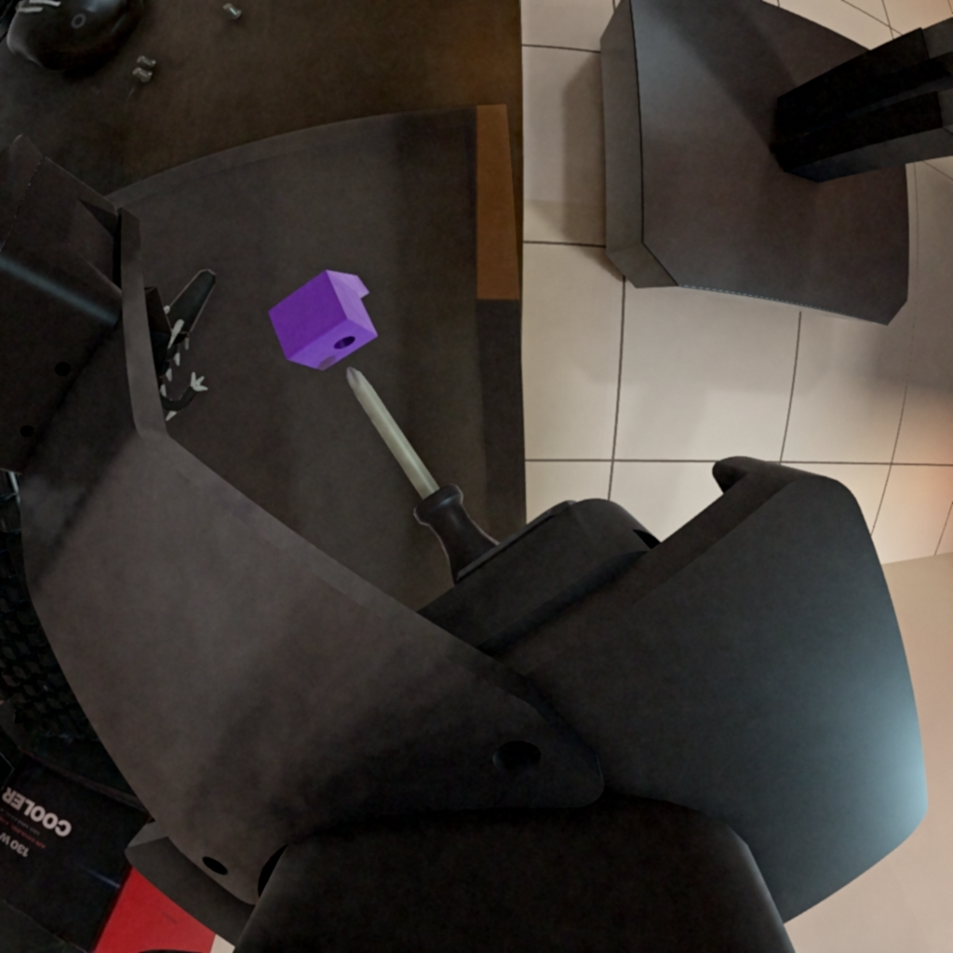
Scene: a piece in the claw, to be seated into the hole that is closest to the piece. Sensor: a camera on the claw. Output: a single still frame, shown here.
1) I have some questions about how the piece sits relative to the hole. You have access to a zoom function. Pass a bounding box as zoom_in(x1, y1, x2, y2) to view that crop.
zoom_in(290, 280, 450, 440)
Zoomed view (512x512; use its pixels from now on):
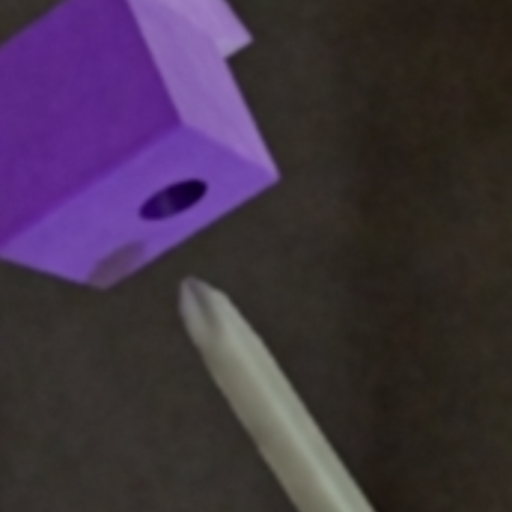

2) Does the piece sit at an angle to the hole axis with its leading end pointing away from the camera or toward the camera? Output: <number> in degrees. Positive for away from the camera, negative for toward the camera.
+10

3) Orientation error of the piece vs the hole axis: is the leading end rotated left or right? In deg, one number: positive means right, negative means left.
-7

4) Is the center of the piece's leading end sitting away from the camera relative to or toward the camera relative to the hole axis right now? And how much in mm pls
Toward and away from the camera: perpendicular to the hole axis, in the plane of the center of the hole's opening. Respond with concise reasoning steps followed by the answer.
Leading end at [187, 281], hole at [173, 200]
Gap along the axis ≈ 8.7 mm
Pushed straight in, it lands at [156, 212]
Its miss has a component of 3.6 px away from the camera
Scale that way ≈ 3.81 px/mm
Offset = 3.6 / 3.81 = 0.9 mm
=> away, 0.9 mm

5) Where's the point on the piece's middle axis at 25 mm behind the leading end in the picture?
[308, 468]

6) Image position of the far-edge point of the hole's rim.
[178, 213]

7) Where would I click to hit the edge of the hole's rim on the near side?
[167, 186]

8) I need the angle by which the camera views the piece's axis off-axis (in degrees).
59 deg

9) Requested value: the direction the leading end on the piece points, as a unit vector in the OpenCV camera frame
[-0.56, -0.80, 0.20]

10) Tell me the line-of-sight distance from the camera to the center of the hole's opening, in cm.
16.2 cm

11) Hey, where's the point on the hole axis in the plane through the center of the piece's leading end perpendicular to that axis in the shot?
[204, 270]
